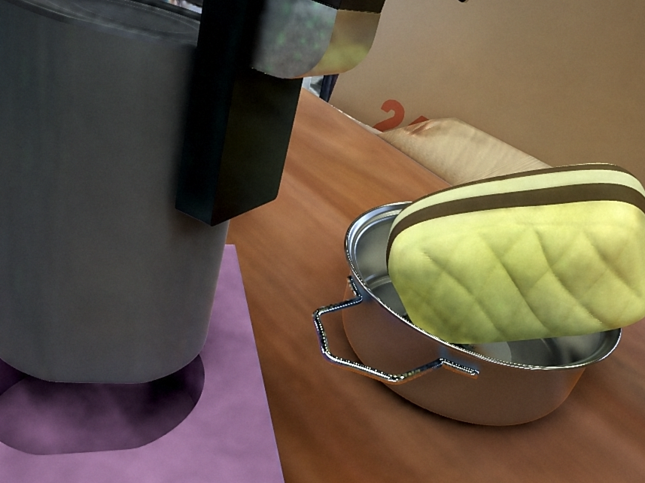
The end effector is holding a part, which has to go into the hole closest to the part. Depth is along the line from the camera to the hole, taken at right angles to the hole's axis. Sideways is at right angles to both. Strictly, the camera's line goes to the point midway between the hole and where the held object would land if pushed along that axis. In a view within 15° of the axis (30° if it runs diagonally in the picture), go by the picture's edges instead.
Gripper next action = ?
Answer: Tilt the part's rear end 4 degrees left and 5 degrees closer to the camera, pivoting on its leading end. Move the part 0.1 cm left and 0.8 cm closer to the camera. Then guide it straight in.
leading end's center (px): [103, 324]
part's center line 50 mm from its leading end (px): [126, 90]
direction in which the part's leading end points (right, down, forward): [-0.28, 0.86, 0.43]
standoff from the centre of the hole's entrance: 0.7 cm
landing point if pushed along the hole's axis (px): [102, 348]
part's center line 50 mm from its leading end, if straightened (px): [105, 94]
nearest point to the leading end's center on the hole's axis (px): [95, 349]
